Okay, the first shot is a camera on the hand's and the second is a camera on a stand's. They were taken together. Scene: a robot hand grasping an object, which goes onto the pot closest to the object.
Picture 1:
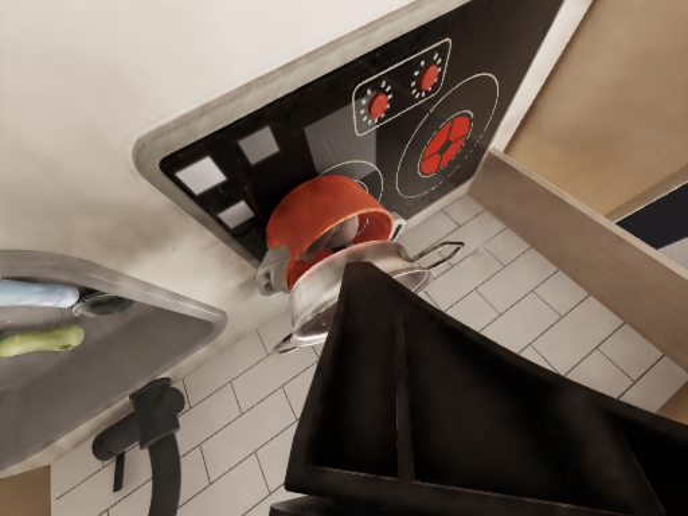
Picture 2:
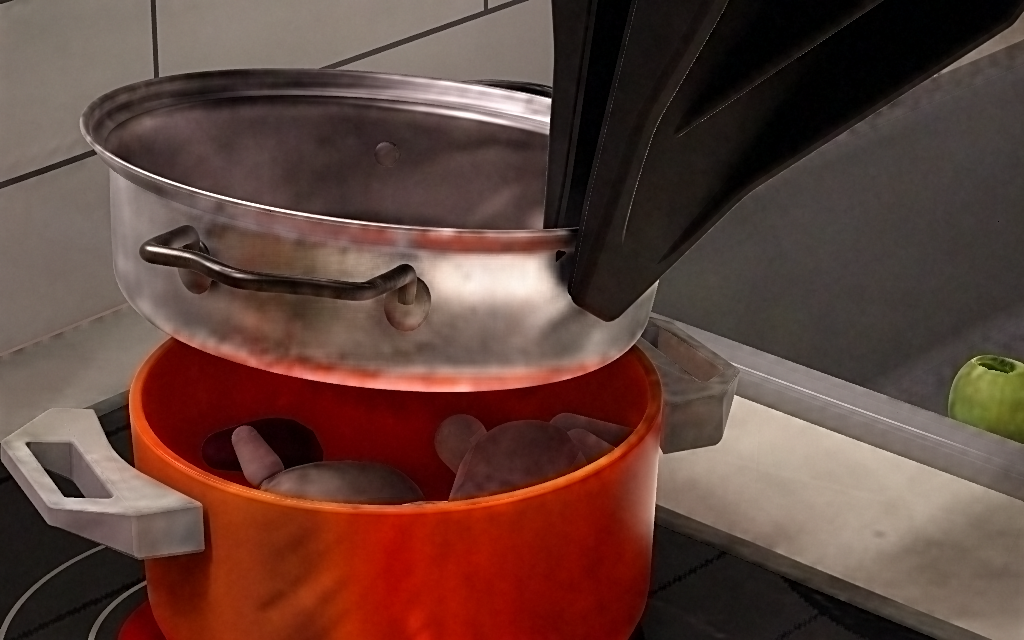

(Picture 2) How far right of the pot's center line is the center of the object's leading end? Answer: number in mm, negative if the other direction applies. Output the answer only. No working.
-2.8
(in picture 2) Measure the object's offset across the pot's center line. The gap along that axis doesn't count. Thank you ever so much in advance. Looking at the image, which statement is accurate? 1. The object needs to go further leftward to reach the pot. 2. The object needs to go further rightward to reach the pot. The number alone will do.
2
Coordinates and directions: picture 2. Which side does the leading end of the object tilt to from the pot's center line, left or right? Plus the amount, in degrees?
6° left
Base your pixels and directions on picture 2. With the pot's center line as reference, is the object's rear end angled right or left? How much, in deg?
6° right
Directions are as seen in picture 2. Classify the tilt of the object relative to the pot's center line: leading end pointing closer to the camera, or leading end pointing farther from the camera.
Closer
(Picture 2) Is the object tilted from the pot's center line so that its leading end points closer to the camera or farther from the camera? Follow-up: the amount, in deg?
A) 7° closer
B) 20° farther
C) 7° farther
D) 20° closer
A
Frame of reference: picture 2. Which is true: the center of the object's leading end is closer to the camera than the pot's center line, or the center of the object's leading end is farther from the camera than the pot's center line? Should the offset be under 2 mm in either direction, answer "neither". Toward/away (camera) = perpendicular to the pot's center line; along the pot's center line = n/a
Farther
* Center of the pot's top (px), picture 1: (344, 258)
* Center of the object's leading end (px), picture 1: (347, 274)
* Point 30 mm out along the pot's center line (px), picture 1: (370, 293)
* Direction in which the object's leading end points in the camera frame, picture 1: [-0.40, -0.81, 0.43]
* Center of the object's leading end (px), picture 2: (377, 317)
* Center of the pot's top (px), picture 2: (396, 386)
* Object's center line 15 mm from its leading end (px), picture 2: (386, 226)
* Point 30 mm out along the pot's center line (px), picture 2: (394, 208)
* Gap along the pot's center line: 7.9 mm
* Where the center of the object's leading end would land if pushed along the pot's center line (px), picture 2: (378, 363)
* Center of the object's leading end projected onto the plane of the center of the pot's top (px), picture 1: (340, 266)
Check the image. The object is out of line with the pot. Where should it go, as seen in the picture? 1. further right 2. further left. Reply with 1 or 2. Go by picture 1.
1
